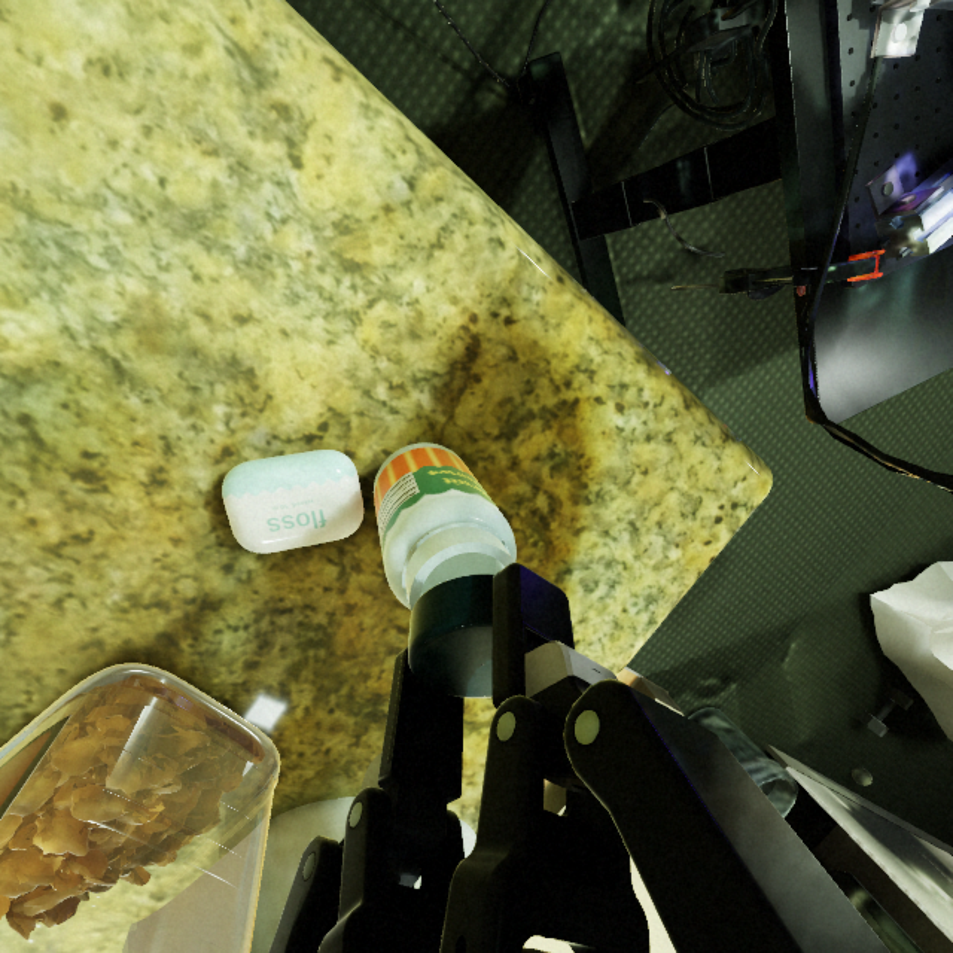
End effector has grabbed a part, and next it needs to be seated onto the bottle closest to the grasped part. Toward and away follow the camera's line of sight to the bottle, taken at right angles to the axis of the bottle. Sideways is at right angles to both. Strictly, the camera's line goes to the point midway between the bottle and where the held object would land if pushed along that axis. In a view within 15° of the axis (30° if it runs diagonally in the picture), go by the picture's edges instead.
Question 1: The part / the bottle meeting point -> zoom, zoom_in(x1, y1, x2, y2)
zoom_in(310, 450, 610, 750)
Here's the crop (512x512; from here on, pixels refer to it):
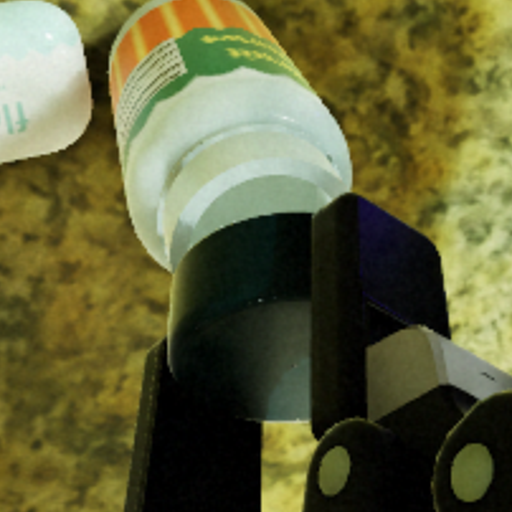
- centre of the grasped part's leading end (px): [290, 286]
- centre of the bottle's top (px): [267, 246]
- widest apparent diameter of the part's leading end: 237 px
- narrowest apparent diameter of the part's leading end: 140 px
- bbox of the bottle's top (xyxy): [169, 157, 360, 330]
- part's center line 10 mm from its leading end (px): [293, 339]
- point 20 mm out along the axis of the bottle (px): [294, 307]
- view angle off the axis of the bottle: 34.4°
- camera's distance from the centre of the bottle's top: 17.0 cm
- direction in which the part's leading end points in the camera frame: [-0.04, -0.64, 0.77]
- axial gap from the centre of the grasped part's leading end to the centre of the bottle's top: 20.5 mm
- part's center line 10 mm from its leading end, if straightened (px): [306, 322]
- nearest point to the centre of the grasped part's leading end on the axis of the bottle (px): [295, 309]
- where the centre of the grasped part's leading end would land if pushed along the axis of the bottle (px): [263, 226]

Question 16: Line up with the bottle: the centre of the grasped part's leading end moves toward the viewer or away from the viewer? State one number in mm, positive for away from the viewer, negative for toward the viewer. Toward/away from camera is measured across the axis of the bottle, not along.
4.7

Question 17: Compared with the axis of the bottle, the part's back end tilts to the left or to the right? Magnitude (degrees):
17.4° left

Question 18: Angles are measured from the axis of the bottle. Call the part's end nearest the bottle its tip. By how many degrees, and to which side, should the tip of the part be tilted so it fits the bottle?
17.4° to the left

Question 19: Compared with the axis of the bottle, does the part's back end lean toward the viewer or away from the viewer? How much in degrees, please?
16.5° away

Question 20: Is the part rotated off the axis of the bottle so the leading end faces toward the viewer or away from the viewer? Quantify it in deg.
16.5° toward
